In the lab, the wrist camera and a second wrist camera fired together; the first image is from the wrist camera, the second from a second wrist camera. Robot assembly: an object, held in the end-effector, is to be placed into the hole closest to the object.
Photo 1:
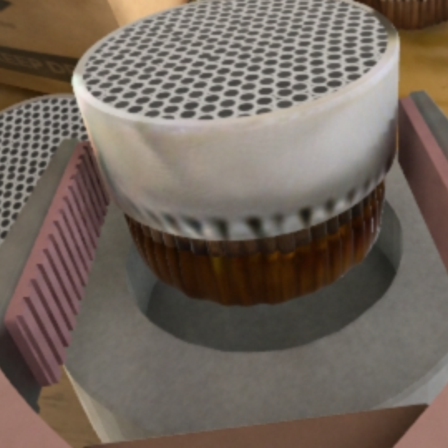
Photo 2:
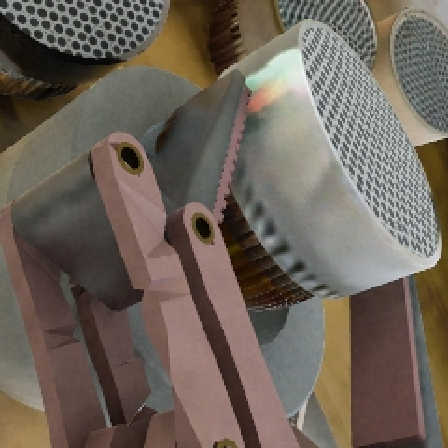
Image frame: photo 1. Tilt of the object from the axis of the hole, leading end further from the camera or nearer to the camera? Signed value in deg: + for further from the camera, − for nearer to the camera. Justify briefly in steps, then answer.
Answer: If it were straight, the object would be seen about 52° from end-on
It's seen about 51° from end-on
Its back end leans 52 - 51 = 1° nearer to the camera, so its leading end points further from the camera
So: 1
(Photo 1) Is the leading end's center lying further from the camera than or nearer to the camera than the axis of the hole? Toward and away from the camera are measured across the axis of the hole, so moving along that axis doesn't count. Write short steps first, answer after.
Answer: Photo 1: leading end at (258, 214), hole at (262, 237)
Photo 2: leading end at (228, 205), hole at (220, 226)
Let g be the gap along the axis, d the offset away from photo 1's camera, and s the offset to the right in photo 1
s ≈ -0.2 mm
In photo 1 it looks 7.3 mm out along the axis: 0.76 g + 0.65 d = 7.3
In photo 2 it looks -5.1 mm across the axis (down is positive): -0.6 d + 0.8 s = -5.1
Solving: g = 2.6 mm, d = 8.2 mm
So: Further
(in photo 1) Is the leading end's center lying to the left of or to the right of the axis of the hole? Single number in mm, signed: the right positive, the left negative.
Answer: -0.2
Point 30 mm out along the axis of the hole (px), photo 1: (249, 153)
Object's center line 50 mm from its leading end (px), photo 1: (236, 66)
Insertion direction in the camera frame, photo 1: [0.12, 0.84, 0.53]
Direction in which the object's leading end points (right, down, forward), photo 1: [0.11, 0.83, 0.54]
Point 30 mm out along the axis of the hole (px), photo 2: (293, 189)
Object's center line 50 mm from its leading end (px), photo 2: (354, 143)
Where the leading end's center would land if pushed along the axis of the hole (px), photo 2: (223, 208)
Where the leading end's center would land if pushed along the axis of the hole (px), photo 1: (259, 220)
